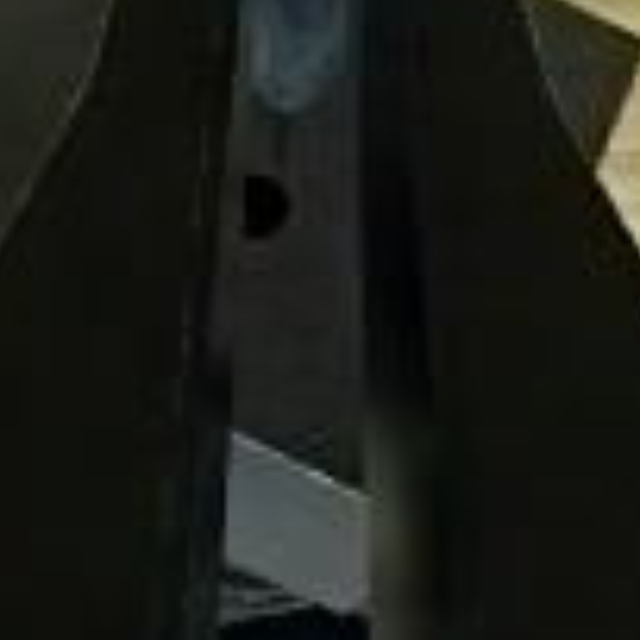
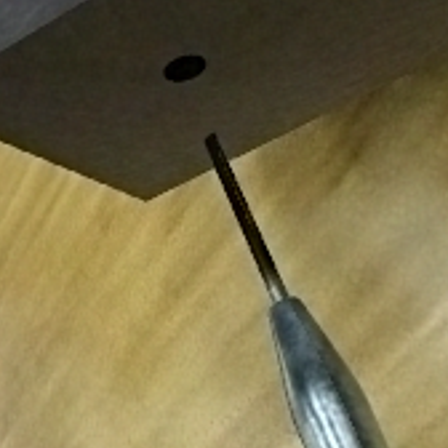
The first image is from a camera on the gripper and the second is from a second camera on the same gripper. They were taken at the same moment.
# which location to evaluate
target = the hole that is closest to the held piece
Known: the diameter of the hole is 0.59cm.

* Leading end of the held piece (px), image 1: [279, 166]
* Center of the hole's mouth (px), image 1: [256, 205]
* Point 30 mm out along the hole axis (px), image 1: [338, 83]
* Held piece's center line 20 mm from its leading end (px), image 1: [286, 104]
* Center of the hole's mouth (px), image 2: [185, 68]
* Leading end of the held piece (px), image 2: [209, 137]
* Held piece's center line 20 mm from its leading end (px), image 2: [266, 266]
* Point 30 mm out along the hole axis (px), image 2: [253, 275]
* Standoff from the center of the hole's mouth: 11.2 mm
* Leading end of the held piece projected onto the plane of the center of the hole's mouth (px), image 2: [185, 66]
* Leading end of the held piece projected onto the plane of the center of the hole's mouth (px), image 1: [251, 208]
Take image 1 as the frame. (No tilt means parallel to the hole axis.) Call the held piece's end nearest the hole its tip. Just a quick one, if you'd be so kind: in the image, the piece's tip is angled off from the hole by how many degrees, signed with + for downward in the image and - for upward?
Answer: -6°
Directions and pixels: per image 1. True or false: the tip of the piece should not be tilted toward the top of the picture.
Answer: True
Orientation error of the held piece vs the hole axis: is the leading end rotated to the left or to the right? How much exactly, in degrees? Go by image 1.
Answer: Right, 11 degrees
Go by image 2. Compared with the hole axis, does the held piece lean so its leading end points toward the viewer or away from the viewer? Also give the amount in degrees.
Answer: Away, 12 degrees
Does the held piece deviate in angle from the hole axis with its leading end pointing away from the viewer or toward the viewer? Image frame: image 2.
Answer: Away
